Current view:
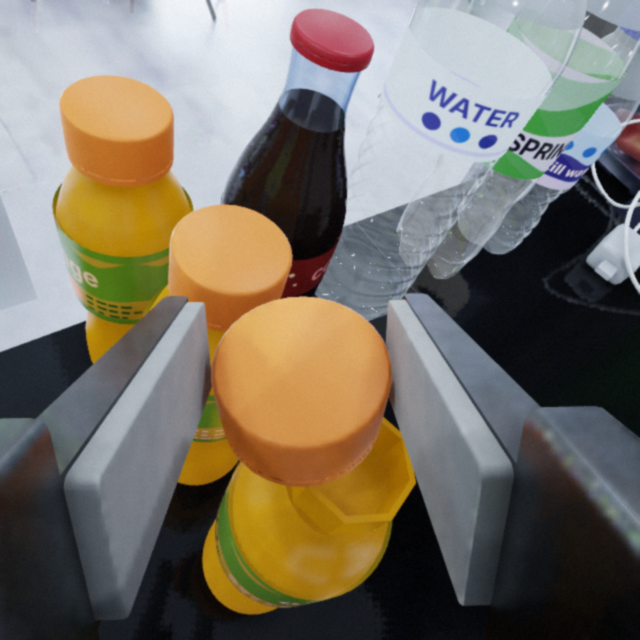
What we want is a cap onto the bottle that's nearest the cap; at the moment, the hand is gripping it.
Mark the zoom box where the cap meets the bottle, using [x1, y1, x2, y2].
[110, 240, 480, 610]
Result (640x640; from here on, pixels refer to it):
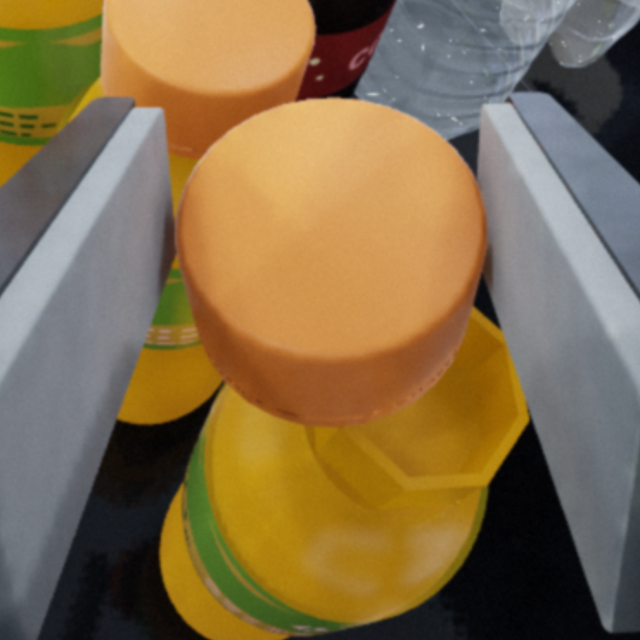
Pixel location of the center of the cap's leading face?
[332, 291]
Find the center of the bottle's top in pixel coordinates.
[431, 382]
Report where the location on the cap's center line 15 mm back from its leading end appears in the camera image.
[332, 224]
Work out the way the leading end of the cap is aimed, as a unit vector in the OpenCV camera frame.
[-0.03, 0.61, 0.79]
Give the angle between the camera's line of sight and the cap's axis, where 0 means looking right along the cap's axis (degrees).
27°
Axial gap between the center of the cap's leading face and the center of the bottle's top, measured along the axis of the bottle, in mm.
8.7 mm
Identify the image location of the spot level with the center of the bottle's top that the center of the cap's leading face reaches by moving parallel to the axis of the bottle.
[316, 317]
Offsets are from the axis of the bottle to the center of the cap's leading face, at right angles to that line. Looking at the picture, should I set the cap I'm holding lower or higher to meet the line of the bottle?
lower
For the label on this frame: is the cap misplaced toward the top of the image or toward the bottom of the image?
Top
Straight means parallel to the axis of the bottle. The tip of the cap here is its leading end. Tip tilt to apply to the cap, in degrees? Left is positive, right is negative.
+14°
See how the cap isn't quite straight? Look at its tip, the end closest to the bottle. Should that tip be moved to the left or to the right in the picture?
Left
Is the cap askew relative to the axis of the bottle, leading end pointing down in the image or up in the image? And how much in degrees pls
down, 4°
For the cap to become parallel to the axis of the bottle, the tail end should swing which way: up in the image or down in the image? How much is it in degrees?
down, 4°
